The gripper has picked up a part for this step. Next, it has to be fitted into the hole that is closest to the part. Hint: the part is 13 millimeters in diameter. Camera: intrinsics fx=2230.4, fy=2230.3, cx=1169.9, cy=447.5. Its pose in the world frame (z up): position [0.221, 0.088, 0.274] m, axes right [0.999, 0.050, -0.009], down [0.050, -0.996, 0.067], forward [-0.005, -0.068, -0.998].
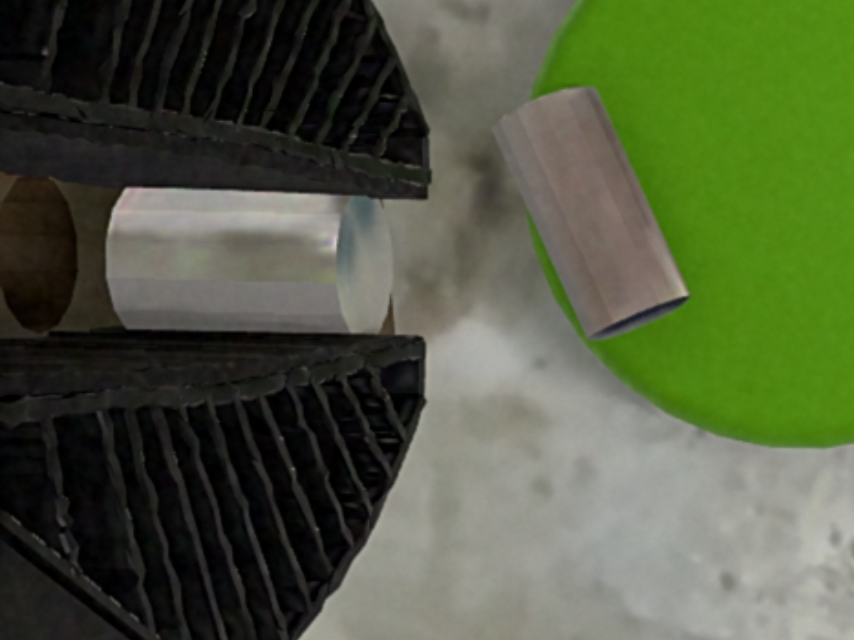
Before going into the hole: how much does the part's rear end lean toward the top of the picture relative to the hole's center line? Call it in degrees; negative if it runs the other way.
-1

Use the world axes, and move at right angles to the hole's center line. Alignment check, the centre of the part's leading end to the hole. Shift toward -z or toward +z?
-z

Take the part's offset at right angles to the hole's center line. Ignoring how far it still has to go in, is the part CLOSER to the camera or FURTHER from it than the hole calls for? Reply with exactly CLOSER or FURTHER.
CLOSER

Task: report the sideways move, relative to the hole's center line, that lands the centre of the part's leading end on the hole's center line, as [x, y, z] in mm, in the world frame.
[0.0, 0.5, -2.4]

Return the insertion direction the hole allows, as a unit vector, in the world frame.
[-1.00, -0.04, 0.00]

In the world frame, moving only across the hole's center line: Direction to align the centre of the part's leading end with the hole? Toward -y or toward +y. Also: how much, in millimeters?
0.5 mm +y
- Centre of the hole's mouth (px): (38, 253)
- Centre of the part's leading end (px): (138, 259)
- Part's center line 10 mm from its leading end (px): (258, 262)
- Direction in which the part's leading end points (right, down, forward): [-1.00, -0.02, 0.01]
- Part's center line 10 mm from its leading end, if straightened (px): (258, 261)
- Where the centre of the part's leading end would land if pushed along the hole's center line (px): (23, 258)
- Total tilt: 1°
